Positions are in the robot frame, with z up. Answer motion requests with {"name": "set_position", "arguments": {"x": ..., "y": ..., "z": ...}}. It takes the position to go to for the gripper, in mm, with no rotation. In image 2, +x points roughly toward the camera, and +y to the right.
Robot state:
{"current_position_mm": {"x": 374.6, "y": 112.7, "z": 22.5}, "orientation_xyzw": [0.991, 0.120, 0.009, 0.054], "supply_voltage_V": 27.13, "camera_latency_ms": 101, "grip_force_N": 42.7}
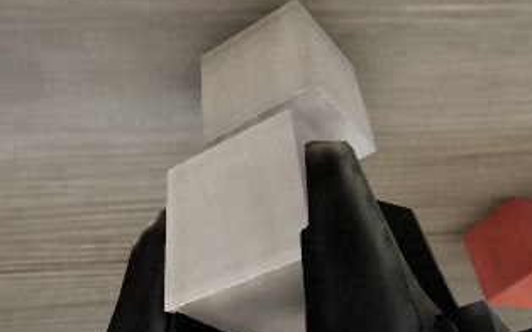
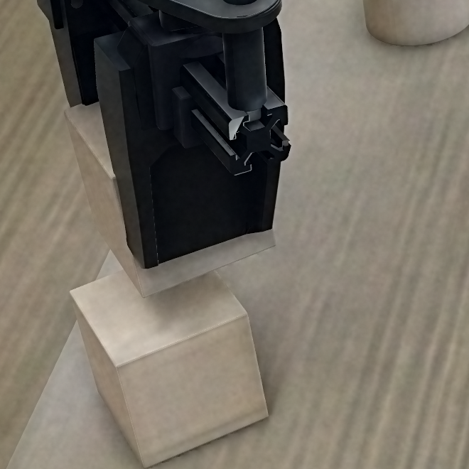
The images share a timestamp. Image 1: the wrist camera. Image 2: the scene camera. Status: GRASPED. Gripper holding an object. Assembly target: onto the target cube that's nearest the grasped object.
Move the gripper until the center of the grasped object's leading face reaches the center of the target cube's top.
{"name": "set_position", "arguments": {"x": 378.6, "y": 104.2, "z": 11.4}}
